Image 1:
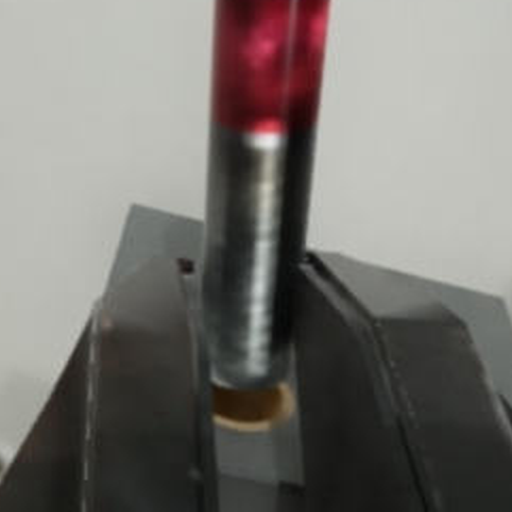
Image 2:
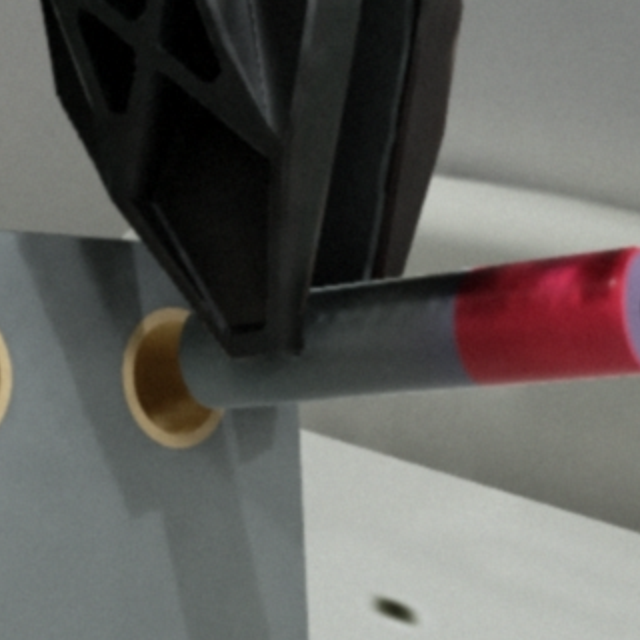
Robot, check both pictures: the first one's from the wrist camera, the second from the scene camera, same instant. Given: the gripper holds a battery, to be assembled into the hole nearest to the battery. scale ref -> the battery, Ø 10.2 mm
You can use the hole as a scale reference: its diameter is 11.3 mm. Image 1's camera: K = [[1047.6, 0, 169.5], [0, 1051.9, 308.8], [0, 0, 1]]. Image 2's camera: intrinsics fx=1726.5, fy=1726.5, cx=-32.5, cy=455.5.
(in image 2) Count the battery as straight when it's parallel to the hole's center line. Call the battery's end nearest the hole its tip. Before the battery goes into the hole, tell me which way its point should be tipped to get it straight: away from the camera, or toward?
Away

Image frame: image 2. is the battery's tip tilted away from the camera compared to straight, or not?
no

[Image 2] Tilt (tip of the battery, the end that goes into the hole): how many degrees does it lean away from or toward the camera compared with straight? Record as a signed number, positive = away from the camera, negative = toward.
-12°

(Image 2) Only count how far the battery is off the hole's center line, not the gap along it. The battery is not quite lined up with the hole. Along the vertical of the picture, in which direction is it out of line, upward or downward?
Upward
